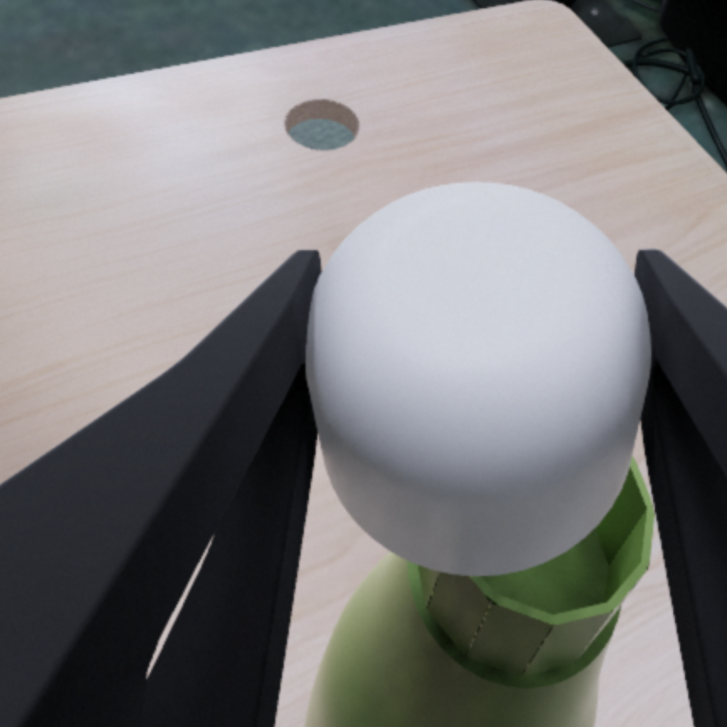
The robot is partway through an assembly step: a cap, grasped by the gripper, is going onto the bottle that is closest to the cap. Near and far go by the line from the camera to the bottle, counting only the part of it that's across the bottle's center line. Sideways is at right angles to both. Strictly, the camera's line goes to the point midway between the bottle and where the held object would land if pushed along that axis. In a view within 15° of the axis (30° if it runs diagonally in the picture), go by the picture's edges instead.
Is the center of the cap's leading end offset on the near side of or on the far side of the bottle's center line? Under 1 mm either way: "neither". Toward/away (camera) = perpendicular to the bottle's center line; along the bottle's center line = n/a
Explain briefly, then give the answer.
Bottom at [476, 413], bottle at [545, 499]
Gap along the axis ≈ 30.9 mm
Pushed straight on, it lands at [443, 511]
Its miss has a component of 57.6 px to the near side
Scale that way ≈ 5.86 px/mm
Offset = 57.6 / 5.86 = 9.8 mm
Final answer: near side
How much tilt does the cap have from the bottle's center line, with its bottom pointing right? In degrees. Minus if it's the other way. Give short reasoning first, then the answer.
Bottom at [476, 413]
30 mm back along its center line: [480, 275]
If it were straight, that would be at [520, 282]
The difference has a component of 39.2 px left
At about 8.54 px/mm, that's 39.2 / 8.54 = 4.6 mm
Its upper end leans asin(4.6 / 30) = 9° that way, so its bottom points right
Final answer: 9
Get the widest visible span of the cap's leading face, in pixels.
314 px
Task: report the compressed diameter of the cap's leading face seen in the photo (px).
287 px
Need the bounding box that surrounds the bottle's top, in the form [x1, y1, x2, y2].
[433, 396, 653, 623]
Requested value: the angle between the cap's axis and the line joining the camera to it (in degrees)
31°
